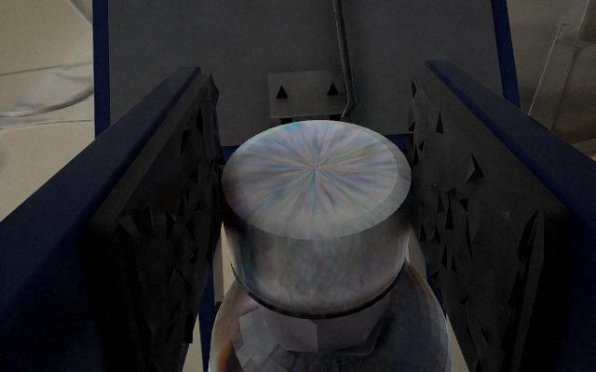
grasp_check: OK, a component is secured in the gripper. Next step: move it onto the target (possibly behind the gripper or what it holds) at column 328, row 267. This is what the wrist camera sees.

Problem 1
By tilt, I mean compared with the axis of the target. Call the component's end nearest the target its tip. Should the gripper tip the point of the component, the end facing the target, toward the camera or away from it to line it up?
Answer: Away from it
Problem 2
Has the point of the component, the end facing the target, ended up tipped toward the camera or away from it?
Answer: Toward the camera
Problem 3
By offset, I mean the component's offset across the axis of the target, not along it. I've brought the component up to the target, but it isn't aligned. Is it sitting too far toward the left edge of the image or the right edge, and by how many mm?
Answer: The left edge, 2.2 mm
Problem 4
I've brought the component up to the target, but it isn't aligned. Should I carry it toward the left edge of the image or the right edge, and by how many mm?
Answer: The right edge, 2.2 mm
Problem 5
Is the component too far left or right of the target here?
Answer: left
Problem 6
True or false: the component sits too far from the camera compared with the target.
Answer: False
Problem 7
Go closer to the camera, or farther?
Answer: Farther.
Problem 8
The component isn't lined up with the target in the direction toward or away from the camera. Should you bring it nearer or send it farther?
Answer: Farther
